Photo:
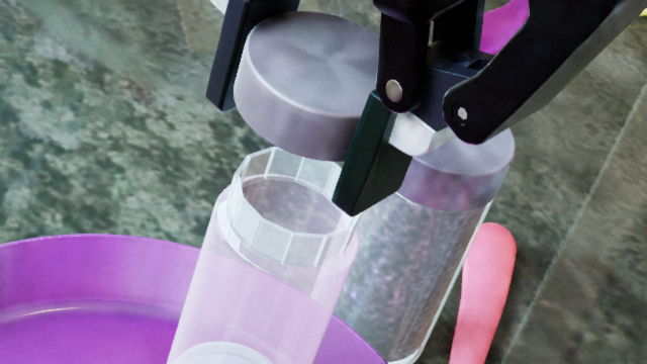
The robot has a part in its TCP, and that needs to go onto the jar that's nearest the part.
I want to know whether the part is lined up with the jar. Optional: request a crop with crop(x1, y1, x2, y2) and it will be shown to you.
crop(150, 14, 500, 364)
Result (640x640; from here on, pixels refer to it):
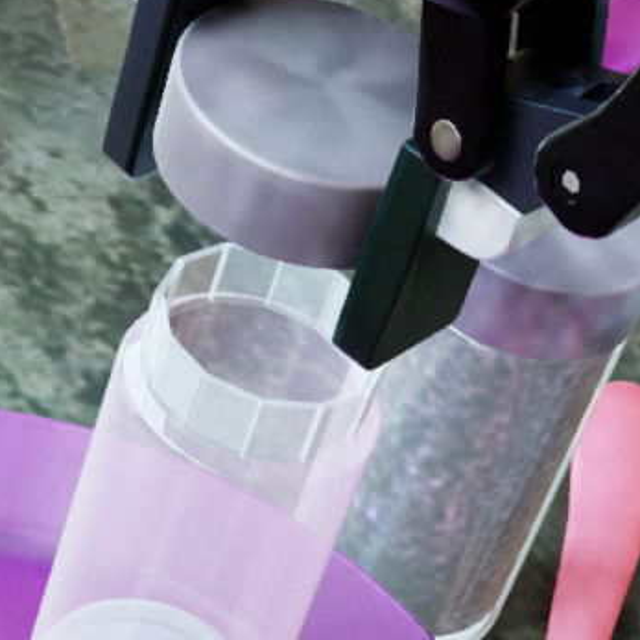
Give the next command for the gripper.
Shift the part 0.37 cm right and 0.56 cm to the far side. Then guide it straight on.
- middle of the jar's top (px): (273, 323)
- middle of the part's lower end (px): (300, 168)
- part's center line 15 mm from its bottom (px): (326, 86)
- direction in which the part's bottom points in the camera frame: [-0.24, 0.73, 0.64]
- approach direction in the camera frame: [-0.27, 0.73, 0.63]
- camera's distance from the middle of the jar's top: 41.3 cm
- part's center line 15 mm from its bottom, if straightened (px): (328, 86)
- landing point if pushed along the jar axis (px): (242, 337)
